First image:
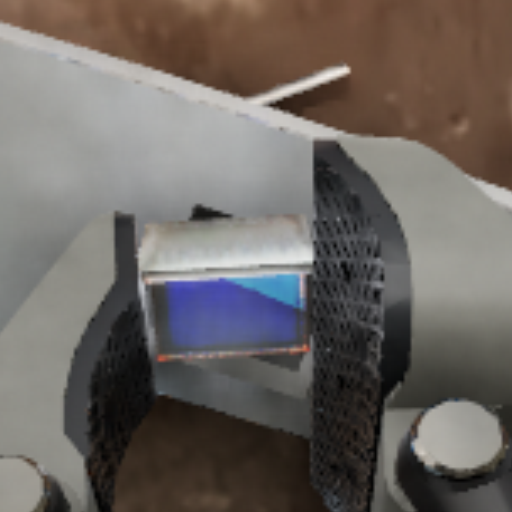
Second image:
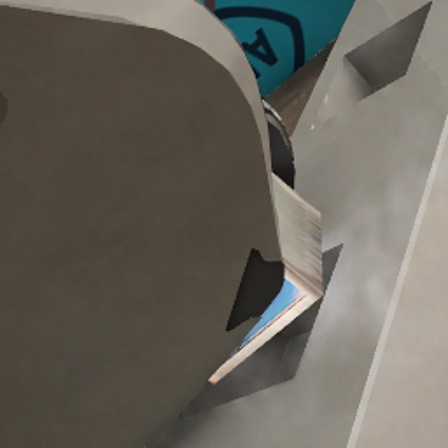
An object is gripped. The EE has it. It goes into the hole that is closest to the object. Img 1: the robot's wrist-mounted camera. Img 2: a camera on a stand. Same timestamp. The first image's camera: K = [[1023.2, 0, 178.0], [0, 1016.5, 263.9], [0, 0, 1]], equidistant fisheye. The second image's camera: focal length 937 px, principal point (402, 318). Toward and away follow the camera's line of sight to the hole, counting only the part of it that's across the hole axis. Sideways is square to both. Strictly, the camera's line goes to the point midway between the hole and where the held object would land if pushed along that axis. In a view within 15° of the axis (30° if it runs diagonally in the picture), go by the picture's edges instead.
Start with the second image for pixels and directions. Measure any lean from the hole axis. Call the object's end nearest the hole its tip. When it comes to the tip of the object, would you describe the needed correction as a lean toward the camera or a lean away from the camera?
Away
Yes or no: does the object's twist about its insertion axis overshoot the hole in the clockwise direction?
No
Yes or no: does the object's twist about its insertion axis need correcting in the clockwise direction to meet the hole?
Yes
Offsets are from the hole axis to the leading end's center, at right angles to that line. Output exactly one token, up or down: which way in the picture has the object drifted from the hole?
up
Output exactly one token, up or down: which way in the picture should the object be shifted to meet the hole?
down
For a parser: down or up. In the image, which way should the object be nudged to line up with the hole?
down
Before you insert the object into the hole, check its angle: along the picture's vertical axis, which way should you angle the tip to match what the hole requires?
Down
